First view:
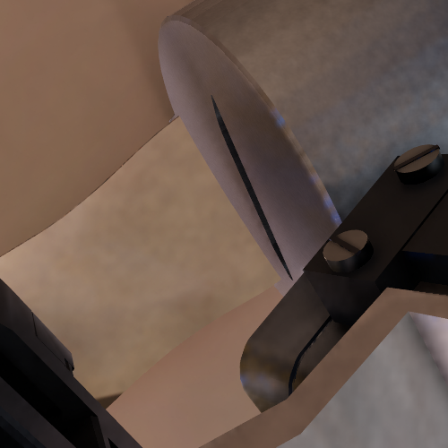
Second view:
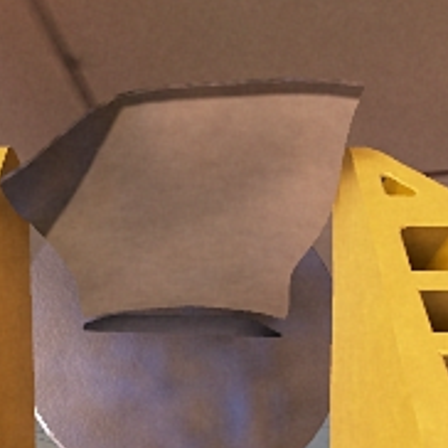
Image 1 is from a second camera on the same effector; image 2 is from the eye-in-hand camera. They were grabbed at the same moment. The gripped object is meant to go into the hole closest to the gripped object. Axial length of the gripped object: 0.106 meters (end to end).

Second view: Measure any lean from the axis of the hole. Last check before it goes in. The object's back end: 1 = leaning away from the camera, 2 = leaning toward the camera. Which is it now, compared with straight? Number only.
2

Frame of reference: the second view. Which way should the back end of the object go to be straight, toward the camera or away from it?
Away from the camera, by 2°.

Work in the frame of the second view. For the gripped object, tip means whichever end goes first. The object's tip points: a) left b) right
b

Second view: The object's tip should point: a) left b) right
a

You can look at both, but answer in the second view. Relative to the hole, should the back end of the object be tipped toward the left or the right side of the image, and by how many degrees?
Toward the right side, 5 degrees

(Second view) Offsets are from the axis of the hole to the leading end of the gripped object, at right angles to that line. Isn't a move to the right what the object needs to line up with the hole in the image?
Yes

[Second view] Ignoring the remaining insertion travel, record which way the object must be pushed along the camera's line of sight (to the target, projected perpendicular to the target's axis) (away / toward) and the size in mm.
Toward, 2 mm

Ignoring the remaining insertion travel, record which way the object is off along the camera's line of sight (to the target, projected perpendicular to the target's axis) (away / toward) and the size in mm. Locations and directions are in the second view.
Away, 2 mm

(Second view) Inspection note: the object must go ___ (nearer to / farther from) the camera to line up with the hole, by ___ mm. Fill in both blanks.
Nearer to, 2 mm
